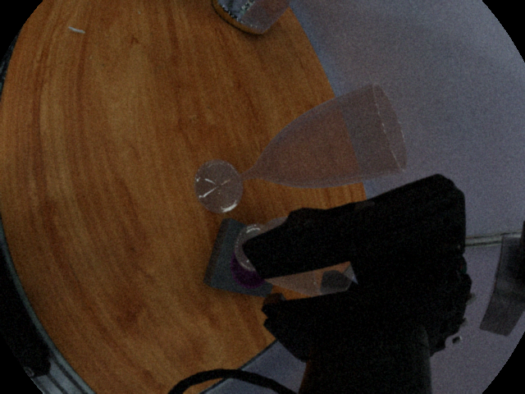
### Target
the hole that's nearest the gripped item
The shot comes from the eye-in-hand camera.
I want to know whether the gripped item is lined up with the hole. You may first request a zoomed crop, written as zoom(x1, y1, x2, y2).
zoom(190, 170, 350, 330)
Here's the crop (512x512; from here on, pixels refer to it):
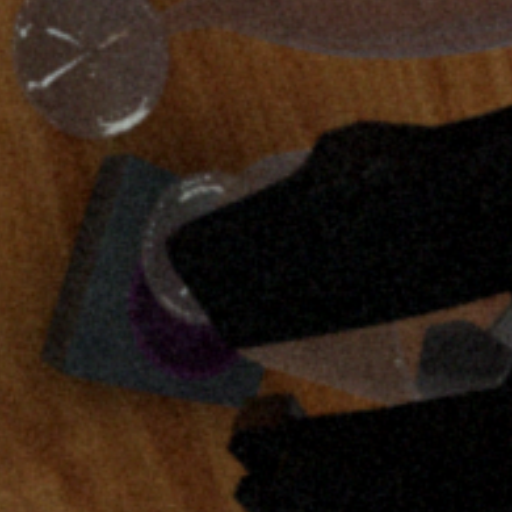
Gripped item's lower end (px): (207,247)
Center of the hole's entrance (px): (203,298)
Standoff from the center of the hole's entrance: 15.1 mm
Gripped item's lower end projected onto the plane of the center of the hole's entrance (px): (184,244)
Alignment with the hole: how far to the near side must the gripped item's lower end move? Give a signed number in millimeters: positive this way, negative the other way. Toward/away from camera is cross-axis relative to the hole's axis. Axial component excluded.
-13.7
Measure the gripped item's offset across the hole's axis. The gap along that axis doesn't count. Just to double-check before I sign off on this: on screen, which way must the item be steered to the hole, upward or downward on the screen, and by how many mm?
Downward, 19.5 mm
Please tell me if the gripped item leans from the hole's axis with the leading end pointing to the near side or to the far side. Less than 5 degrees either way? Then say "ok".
ok
